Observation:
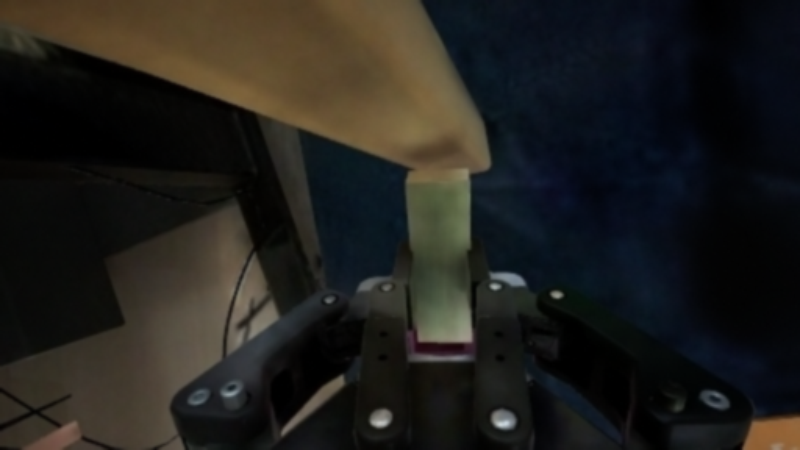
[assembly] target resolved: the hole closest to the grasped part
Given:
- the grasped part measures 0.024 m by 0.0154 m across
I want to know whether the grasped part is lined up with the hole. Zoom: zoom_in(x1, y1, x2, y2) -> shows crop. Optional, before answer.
zoom_in(280, 130, 590, 440)
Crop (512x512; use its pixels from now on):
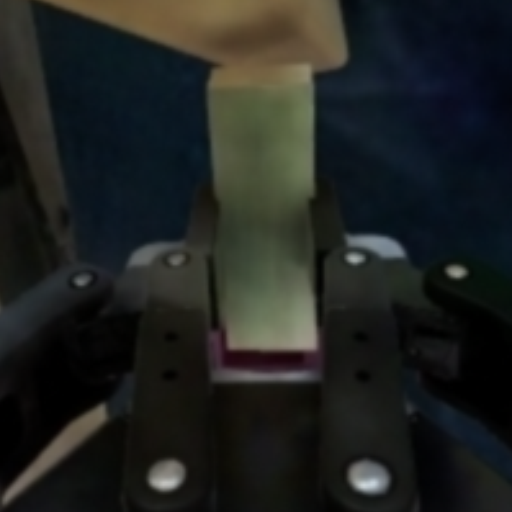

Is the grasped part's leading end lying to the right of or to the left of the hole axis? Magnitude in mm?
Right, 2.8 mm

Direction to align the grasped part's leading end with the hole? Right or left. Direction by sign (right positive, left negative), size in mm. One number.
-2.8

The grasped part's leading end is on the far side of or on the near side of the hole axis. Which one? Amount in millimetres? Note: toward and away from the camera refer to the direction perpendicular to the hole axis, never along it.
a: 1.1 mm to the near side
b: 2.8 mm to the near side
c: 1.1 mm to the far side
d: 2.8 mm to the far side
b

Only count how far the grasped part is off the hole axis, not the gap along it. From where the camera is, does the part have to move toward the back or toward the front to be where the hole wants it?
back

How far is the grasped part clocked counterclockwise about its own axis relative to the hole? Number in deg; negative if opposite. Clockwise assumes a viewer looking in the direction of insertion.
-5

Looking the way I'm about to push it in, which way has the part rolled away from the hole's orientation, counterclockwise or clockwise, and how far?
Clockwise, 5°.

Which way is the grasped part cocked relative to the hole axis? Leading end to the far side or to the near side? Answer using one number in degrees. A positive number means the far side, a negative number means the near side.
0

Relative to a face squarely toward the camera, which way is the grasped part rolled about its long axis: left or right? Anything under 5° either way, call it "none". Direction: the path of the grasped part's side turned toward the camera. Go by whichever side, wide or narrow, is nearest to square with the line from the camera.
none
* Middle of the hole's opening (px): (263, 346)
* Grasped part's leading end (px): (272, 332)
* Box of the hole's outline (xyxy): [220, 326, 309, 367]
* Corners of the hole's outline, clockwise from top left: (220, 330), (303, 326), (309, 363), (220, 367)
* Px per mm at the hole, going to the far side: 2.3
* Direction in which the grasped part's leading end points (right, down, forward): [0.08, 0.91, 0.41]
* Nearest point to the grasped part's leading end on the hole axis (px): (262, 326)
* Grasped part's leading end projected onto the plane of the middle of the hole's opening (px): (273, 352)
